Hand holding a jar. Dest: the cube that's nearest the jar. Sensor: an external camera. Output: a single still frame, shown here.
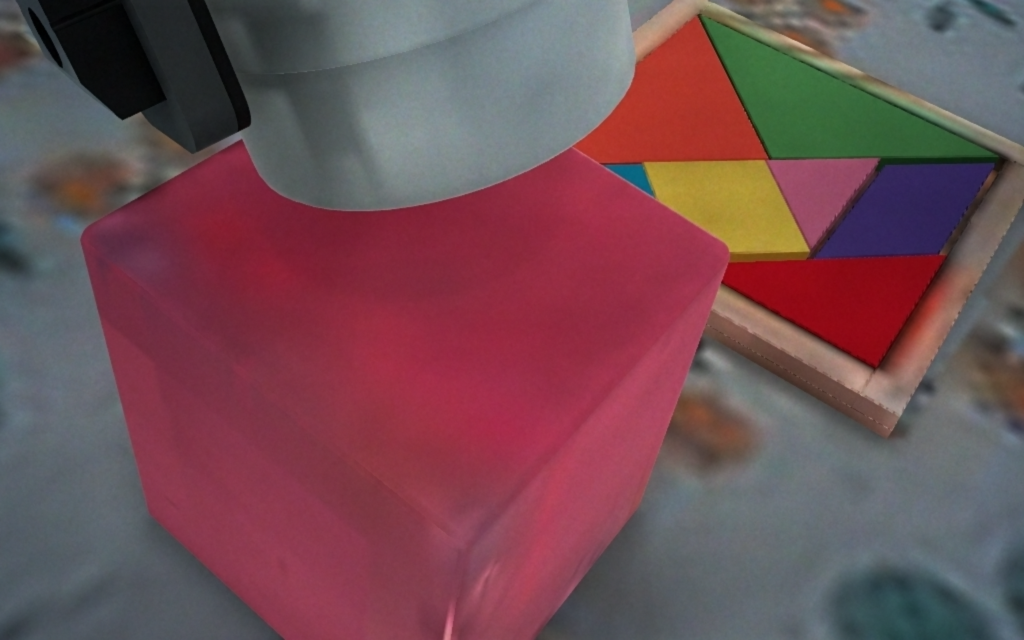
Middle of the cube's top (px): (428, 240)
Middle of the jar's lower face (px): (444, 107)
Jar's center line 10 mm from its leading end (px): (421, 34)
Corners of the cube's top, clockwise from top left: (64, 227), (408, 40), (760, 253), (460, 548)
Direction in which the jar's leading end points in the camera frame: [0.25, 0.79, 0.56]
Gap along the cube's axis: 23.7 mm
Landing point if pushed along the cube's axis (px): (431, 240)
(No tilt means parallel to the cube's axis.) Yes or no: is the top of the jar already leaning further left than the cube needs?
yes
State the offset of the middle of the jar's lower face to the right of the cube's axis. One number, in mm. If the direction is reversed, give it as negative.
0.4
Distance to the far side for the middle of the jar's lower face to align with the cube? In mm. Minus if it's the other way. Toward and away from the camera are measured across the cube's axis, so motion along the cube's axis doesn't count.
0.0
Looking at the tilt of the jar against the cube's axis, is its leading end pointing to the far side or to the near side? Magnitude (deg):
Near side, 13°
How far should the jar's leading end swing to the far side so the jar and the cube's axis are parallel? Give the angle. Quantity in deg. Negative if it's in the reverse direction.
13
